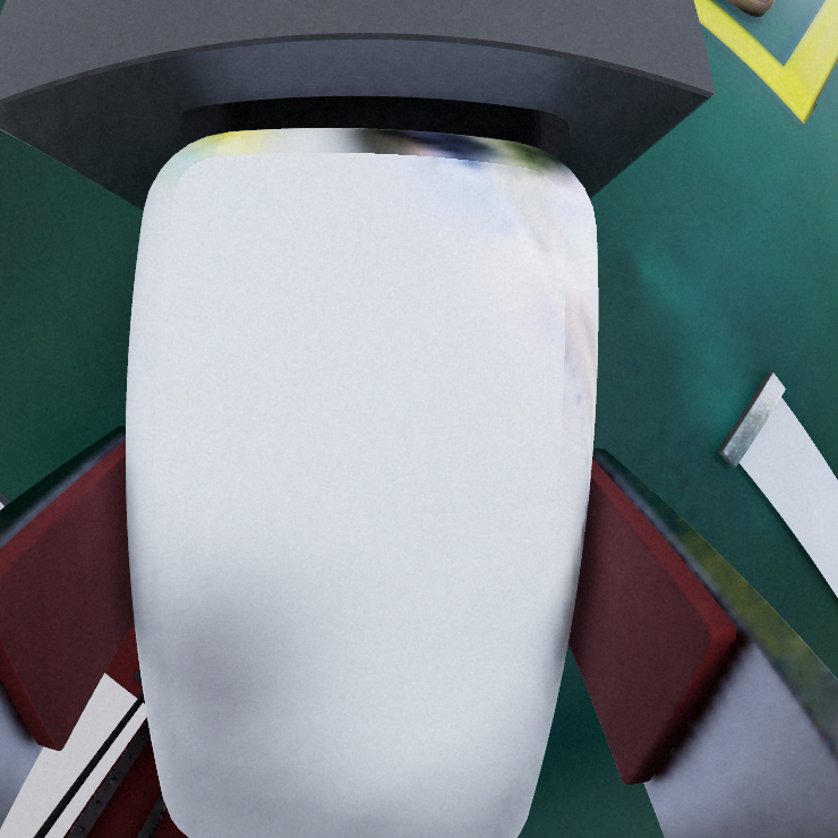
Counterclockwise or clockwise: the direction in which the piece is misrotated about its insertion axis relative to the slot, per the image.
clockwise
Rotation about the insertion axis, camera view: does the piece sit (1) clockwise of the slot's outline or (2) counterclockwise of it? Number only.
1
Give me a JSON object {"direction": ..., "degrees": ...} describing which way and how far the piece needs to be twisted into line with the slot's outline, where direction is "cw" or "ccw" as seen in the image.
{"direction": "ccw", "degrees": 2}
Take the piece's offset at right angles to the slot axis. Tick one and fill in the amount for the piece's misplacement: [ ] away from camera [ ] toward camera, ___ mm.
Toward camera, 8.4 mm
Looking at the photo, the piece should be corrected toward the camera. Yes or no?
No
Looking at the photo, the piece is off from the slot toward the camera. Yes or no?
Yes
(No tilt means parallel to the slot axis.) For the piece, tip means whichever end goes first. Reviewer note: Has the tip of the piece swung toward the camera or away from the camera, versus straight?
The tip has swung 4° away from the camera.
